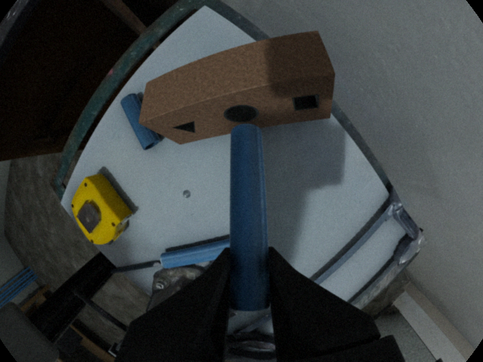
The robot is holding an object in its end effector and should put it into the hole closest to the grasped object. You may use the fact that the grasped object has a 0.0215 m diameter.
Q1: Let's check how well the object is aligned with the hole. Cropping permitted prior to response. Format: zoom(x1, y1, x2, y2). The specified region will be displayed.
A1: zoom(160, 50, 360, 250)
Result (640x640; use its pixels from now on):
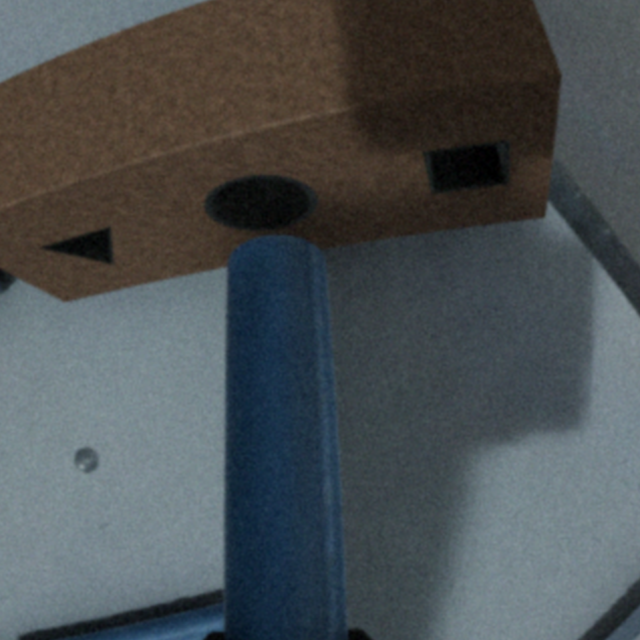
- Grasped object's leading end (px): [276, 264]
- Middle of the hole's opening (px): [261, 204]
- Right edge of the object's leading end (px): [325, 263]
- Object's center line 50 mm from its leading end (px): [282, 486]
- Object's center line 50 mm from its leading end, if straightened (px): [288, 495]
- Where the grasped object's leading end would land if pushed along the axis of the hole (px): [273, 208]
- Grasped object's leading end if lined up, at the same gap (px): [263, 261]
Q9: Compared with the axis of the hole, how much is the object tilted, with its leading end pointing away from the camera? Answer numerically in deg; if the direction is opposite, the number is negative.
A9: 12
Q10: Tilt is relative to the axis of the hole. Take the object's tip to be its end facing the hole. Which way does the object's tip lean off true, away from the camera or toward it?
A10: Away
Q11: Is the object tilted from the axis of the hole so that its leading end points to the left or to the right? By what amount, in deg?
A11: Right, 1°
